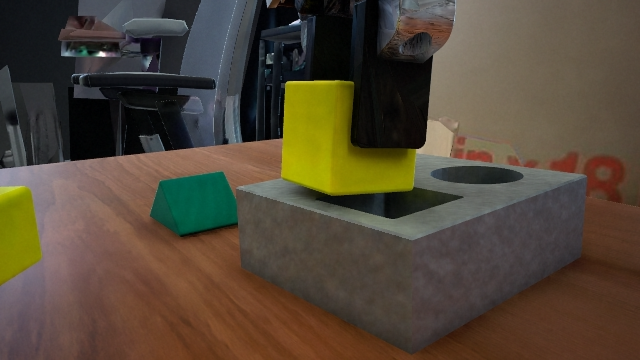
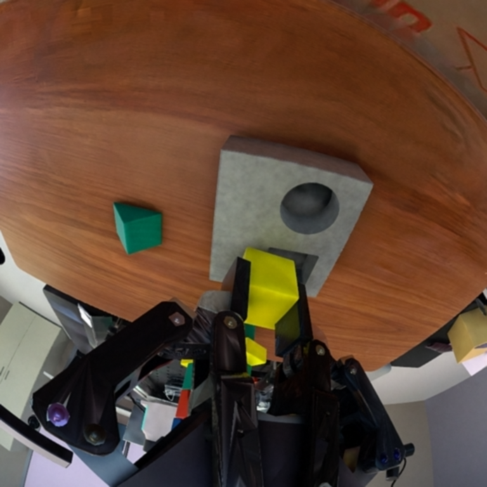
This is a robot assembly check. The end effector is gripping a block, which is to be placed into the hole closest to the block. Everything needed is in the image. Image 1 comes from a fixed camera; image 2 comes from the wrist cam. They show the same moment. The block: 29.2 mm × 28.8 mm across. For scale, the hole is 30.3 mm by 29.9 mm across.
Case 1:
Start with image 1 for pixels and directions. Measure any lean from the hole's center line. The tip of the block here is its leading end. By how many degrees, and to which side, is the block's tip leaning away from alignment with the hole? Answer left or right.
5 degrees, left
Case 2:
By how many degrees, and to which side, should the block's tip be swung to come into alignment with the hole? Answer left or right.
5 degrees, right
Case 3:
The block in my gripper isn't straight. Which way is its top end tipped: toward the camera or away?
Away from the camera.
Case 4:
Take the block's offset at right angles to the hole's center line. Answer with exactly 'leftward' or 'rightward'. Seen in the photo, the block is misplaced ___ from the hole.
leftward
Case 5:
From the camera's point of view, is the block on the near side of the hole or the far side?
The far side.
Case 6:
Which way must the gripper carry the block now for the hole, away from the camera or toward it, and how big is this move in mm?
Toward the camera, 8.3 mm.
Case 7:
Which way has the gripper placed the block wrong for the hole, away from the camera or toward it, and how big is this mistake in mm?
Away from the camera, 8.3 mm.
